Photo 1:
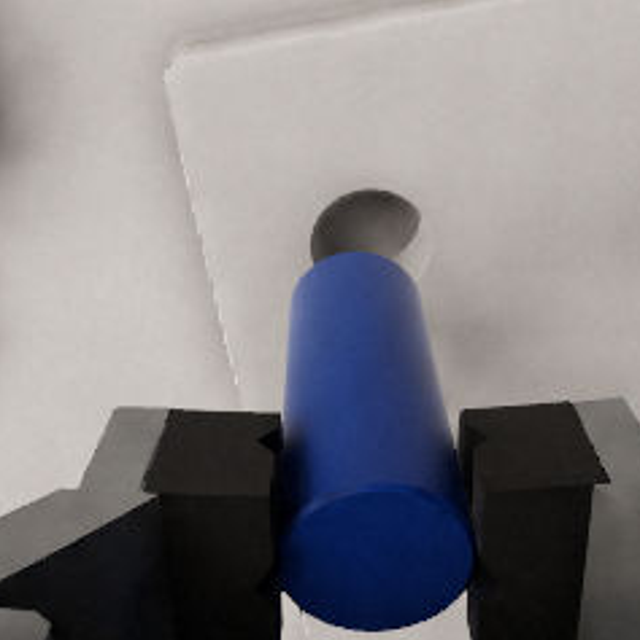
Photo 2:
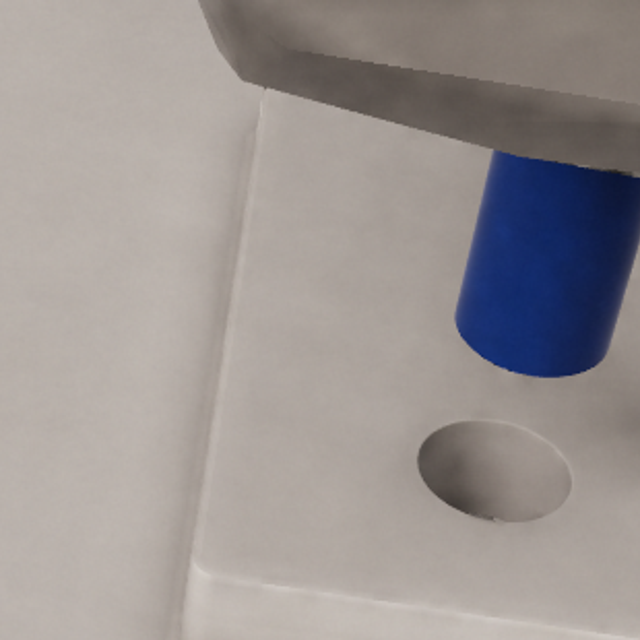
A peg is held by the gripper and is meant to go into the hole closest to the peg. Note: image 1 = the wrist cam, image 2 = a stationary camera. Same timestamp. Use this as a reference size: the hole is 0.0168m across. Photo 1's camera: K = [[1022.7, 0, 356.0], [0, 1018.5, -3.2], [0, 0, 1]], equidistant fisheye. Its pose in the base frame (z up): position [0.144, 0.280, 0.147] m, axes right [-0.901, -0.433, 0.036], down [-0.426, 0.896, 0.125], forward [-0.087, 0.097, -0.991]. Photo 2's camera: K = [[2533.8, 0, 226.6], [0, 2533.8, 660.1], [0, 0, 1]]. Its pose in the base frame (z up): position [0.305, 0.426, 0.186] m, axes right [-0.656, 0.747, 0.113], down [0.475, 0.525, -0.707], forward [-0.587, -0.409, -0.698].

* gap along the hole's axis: 21.0 mm
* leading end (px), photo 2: (531, 331)
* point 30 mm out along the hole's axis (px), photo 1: (384, 339)
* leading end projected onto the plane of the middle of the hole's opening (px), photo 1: (350, 248)
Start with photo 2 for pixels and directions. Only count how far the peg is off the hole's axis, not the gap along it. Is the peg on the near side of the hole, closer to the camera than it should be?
Yes
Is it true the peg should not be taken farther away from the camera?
No
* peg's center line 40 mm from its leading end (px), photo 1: (371, 501)
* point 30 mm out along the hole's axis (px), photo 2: (551, 242)
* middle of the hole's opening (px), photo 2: (495, 468)
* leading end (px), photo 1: (355, 310)
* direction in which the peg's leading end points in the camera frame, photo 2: [-0.12, 0.70, 0.70]
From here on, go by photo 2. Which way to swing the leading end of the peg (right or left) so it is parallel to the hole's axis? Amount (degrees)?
right, 0.6°
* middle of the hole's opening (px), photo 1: (371, 246)
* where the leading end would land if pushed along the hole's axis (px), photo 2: (493, 486)
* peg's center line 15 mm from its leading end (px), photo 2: (563, 209)
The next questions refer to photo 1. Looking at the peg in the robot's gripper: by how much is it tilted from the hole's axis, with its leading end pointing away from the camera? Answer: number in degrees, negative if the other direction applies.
-0.6
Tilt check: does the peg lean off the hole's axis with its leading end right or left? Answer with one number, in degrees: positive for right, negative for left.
+0.1
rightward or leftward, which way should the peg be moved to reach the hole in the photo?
rightward
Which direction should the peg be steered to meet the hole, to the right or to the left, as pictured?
It should be steered to the right.
